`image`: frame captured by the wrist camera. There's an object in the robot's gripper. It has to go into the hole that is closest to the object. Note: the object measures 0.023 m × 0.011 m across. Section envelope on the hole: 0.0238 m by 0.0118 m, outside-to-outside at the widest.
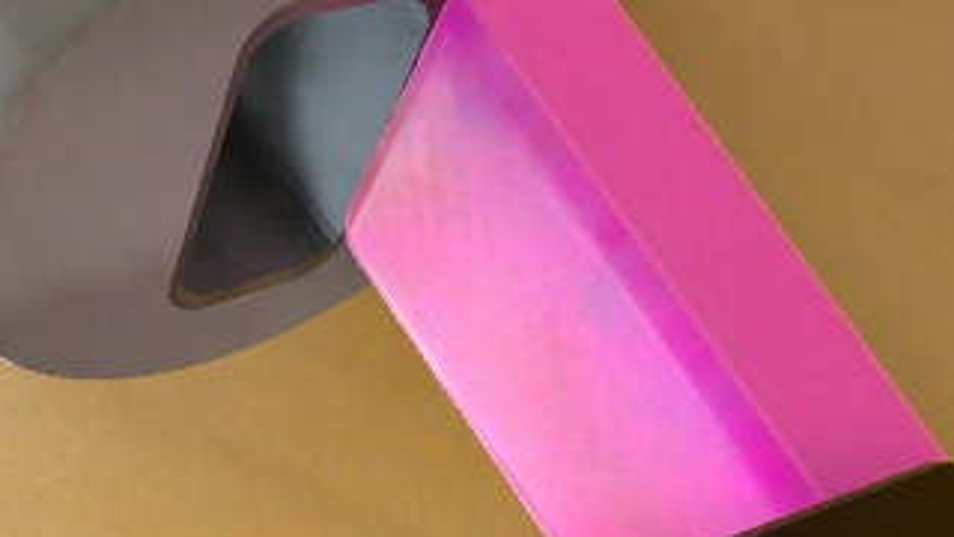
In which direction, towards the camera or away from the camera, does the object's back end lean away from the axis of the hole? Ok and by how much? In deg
away, 2°
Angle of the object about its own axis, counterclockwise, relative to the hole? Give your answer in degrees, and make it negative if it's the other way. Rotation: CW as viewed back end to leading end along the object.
+1
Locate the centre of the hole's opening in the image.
(300,157)
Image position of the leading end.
(445,90)
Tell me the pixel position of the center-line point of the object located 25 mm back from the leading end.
(688,436)
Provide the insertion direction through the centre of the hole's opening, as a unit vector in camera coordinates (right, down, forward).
[-0.59, -0.80, 0.15]
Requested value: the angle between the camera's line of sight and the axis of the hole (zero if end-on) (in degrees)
61°
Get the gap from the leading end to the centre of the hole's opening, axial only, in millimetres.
1.9 mm
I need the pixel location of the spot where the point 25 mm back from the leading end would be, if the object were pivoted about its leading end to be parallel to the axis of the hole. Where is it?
(697,426)
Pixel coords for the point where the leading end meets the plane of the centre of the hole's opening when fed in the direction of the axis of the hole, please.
(427,65)
